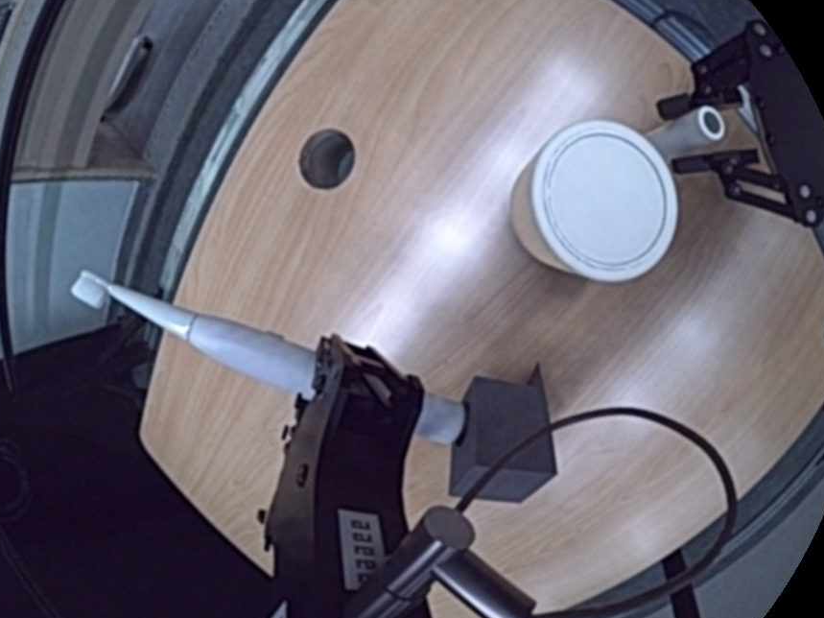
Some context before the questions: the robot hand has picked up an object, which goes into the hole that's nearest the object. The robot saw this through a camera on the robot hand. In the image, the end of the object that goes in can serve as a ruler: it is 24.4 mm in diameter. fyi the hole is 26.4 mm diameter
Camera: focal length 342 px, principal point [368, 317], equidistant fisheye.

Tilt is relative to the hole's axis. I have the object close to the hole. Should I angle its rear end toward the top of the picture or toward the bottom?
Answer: Bottom
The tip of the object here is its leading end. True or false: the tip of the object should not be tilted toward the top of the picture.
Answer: False
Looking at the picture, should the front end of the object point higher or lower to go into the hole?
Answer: higher
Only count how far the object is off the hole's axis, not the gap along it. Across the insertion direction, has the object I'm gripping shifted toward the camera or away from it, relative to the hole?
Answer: It has shifted toward the camera.
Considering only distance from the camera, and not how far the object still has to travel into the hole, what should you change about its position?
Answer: Move it farther from the camera
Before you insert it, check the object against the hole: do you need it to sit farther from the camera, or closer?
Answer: Farther
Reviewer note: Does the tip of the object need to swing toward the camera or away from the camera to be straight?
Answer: The tip needs to swing 14.6° toward the camera.
